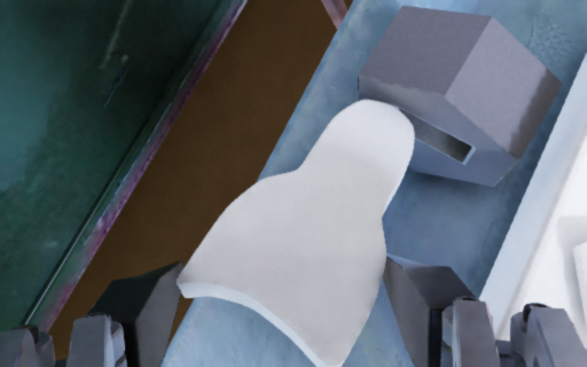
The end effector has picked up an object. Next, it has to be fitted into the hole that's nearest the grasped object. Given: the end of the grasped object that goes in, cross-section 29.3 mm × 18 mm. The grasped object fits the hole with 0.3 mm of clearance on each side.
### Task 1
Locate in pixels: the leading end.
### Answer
x=388, y=117

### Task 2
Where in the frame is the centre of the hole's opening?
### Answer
x=428, y=134

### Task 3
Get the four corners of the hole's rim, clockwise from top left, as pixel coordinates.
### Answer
x=393, y=104, x=473, y=146, x=462, y=163, x=389, y=123

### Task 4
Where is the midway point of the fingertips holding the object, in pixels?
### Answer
x=282, y=264

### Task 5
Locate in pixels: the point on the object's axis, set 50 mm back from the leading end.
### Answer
x=314, y=232

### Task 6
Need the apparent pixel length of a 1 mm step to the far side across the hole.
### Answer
1.0

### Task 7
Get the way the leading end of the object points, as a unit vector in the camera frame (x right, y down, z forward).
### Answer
[0.53, -0.77, 0.35]

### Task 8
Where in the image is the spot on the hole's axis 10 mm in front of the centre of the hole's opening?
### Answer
x=414, y=158

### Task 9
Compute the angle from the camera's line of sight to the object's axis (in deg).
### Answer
59 degrees

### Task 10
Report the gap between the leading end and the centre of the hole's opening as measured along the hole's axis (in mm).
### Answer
2.8 mm

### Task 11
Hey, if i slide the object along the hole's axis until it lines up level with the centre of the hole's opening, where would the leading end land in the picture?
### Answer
x=392, y=111

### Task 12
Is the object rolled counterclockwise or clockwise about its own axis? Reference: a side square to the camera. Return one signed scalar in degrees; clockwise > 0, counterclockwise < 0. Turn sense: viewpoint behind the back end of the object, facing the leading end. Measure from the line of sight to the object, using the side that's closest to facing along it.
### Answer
-9

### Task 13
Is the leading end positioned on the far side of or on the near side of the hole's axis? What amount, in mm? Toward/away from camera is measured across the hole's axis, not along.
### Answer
Near side, 2.3 mm

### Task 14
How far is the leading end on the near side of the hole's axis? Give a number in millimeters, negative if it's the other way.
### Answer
2.3

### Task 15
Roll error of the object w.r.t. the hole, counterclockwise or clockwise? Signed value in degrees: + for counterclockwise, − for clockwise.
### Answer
1

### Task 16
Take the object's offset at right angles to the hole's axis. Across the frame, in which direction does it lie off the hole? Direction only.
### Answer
left

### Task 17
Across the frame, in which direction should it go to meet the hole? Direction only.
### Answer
right

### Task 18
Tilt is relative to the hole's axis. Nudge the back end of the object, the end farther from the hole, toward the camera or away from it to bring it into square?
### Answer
Away from it

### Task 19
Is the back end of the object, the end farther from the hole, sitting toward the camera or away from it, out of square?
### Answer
Toward the camera
